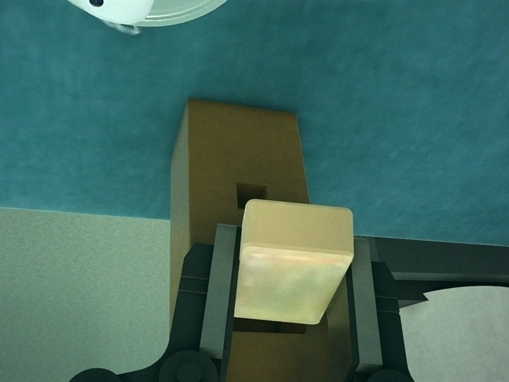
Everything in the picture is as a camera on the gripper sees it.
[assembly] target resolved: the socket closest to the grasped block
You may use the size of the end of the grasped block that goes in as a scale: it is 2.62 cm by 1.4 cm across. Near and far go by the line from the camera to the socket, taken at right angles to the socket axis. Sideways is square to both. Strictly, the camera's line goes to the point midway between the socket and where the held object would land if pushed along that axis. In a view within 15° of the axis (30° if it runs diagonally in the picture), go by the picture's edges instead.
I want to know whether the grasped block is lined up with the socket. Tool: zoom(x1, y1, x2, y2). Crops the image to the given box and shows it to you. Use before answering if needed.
zoom(160, 112, 430, 382)
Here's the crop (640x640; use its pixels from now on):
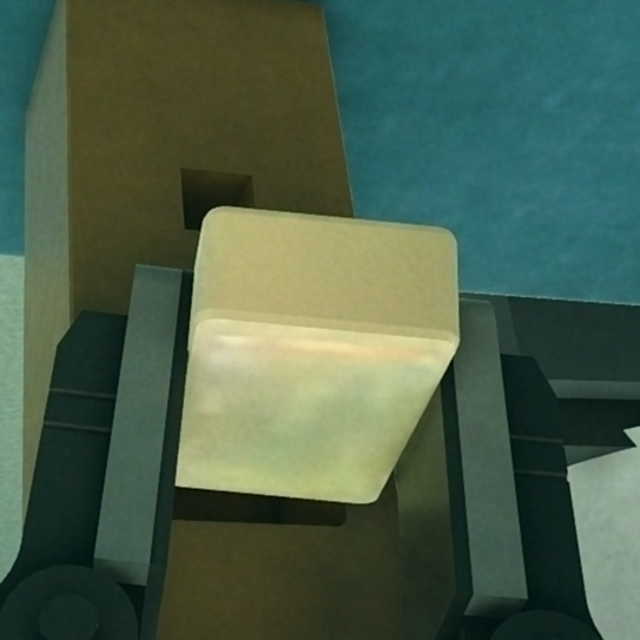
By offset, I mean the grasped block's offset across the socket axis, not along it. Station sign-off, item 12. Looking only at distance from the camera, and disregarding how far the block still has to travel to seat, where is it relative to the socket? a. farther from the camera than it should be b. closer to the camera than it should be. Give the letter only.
b
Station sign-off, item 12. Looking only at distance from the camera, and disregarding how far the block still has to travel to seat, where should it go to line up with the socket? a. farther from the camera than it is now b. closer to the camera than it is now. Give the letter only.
a
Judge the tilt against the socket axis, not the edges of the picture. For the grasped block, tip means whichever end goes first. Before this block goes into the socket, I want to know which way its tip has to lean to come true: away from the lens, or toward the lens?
Toward the lens
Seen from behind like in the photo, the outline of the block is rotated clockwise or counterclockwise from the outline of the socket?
clockwise
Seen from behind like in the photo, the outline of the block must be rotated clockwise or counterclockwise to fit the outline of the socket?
counterclockwise
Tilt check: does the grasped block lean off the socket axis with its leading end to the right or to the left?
right
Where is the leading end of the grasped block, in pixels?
(269, 447)
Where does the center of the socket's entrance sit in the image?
(242, 466)
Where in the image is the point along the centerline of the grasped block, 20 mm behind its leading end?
(293, 373)
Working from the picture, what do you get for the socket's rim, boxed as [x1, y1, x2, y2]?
[137, 405, 348, 527]
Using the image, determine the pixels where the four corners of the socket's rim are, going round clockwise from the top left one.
(137, 405), (333, 418), (348, 527), (142, 518)
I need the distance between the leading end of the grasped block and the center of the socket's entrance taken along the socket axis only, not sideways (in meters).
0.020 m
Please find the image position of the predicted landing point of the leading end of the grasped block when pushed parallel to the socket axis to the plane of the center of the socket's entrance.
(225, 513)
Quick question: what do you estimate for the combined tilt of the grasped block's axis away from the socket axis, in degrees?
10°
